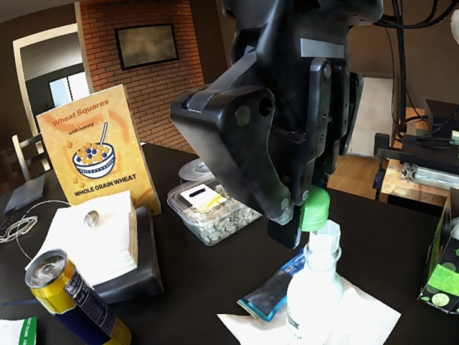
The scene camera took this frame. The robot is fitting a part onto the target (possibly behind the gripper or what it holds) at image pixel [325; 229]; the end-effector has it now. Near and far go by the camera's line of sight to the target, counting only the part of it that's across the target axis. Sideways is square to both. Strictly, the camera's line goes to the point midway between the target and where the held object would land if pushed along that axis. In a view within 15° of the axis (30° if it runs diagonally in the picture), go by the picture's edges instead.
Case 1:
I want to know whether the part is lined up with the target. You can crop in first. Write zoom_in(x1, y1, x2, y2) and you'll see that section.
zoom_in(230, 160, 360, 290)
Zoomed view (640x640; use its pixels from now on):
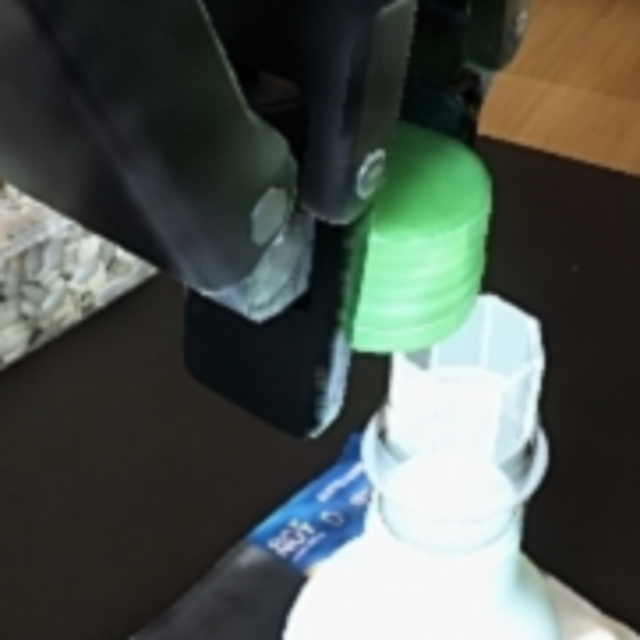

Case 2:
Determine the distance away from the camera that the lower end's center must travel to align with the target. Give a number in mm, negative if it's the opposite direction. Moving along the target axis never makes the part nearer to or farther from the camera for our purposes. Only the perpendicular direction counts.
-3.0

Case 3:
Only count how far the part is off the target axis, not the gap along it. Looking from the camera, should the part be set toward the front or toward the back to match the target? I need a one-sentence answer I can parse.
It should be set toward the front.

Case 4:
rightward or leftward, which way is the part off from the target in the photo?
leftward

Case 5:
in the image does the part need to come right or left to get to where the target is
right

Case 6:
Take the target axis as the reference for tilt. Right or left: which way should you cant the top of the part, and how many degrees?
Left, 3 degrees

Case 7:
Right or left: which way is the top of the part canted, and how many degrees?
Right, 3 degrees

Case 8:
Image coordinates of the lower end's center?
(379, 284)

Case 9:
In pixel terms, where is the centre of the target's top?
(468, 341)

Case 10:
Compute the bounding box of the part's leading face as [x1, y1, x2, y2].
[280, 223, 478, 353]

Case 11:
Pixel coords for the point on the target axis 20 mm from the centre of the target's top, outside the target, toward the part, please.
(479, 210)

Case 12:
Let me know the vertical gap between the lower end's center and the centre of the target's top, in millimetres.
6.2

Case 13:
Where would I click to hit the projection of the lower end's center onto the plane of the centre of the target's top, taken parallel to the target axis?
(377, 322)
